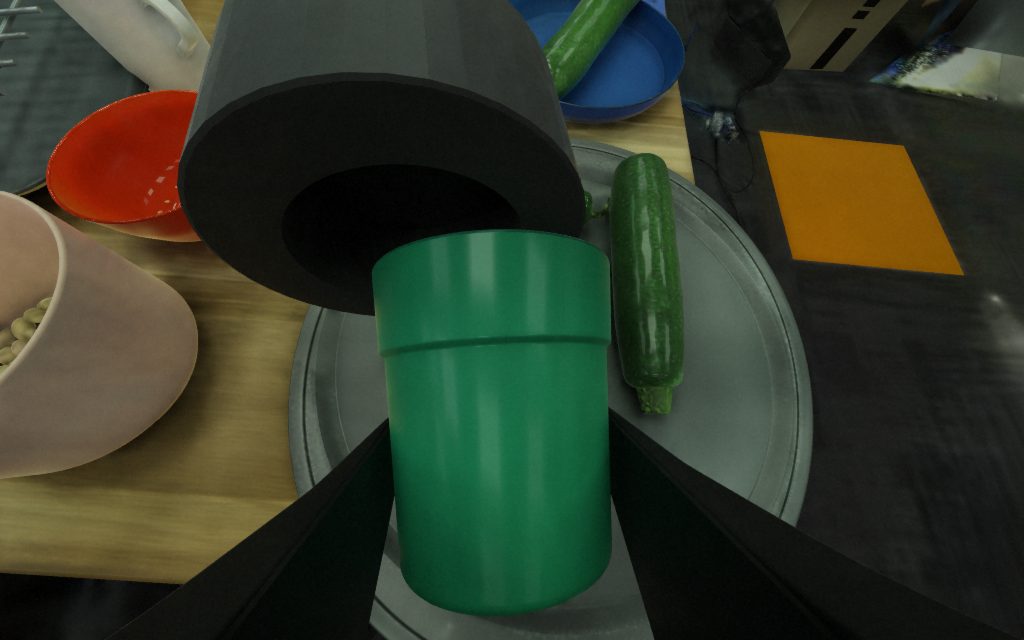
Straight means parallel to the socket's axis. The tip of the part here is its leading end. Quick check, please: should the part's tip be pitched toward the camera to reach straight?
No

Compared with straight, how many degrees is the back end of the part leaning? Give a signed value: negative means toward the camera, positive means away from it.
+11°

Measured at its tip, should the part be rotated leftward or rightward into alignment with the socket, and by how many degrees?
Leftward, 4°

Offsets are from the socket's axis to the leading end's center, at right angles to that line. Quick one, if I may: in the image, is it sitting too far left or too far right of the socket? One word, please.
right
